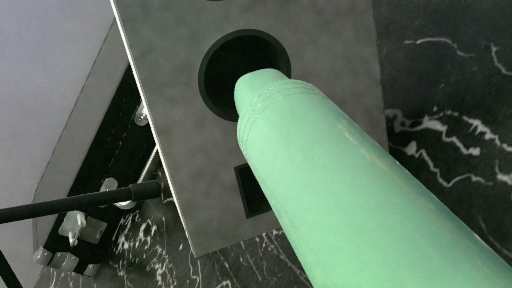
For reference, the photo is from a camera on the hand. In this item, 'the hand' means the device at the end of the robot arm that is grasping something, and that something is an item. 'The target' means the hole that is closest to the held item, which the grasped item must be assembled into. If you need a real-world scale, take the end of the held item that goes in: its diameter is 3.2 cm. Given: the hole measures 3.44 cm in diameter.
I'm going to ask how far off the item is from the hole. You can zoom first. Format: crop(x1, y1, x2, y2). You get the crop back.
crop(130, 0, 400, 270)
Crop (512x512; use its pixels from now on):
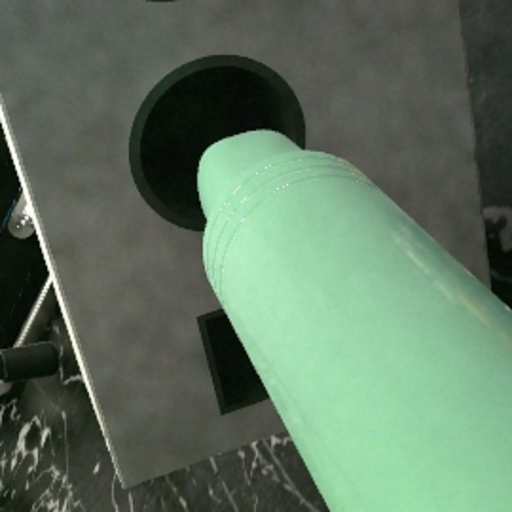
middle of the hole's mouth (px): (219, 146)
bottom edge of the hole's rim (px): (219, 221)
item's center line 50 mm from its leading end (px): (320, 274)
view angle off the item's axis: 25°
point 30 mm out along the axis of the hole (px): (263, 193)
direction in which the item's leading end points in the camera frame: [-0.26, -0.42, 0.87]
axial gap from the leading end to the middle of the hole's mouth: 17.6 mm
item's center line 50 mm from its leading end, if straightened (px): (331, 266)
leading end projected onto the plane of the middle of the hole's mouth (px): (214, 141)
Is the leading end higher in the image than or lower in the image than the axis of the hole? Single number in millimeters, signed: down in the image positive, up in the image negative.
-1.2
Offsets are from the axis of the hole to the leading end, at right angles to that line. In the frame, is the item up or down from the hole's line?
It's up from the line in the frame.
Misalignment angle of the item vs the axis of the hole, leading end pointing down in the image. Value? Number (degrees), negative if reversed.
-1
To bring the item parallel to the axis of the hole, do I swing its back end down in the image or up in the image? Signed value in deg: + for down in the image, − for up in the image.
-1
